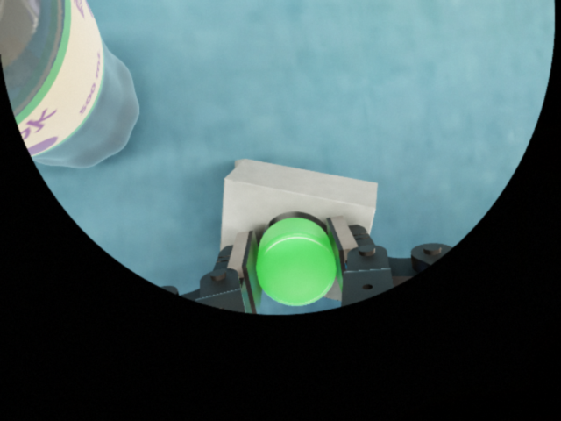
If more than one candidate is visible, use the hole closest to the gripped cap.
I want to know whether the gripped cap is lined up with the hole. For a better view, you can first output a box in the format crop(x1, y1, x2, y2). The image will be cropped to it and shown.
crop(230, 170, 380, 320)
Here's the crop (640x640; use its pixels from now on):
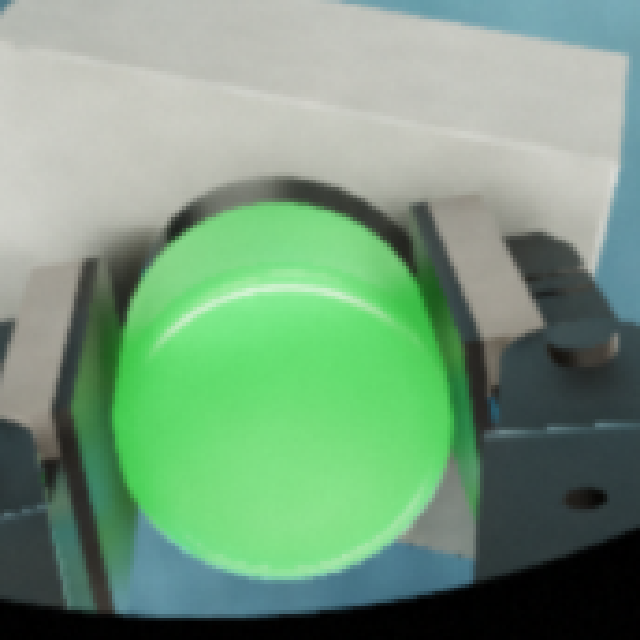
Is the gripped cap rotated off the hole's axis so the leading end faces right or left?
Left
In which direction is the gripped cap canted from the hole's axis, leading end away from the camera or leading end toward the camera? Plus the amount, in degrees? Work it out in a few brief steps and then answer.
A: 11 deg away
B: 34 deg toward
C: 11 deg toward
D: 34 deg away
Leading end at (277, 351)
10 mm back along its center line: (280, 391)
If it were straight, that would be at (256, 402)
The difference has a component of 17.5 px toward the camera
At about 9.04 px/mm, that's 17.5 / 9.04 = 1.9 mm
Its rear end leans asin(1.9 / 10) = 11° that way, so its leading end points away from the camera
Answer: A
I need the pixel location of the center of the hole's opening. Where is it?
(289, 320)
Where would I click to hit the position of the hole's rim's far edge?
(240, 442)
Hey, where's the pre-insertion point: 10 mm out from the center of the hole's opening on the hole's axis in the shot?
(269, 369)
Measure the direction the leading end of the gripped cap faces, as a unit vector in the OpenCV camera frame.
[0.01, -0.28, 0.96]
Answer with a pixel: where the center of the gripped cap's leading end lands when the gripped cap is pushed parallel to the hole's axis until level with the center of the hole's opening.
(290, 319)
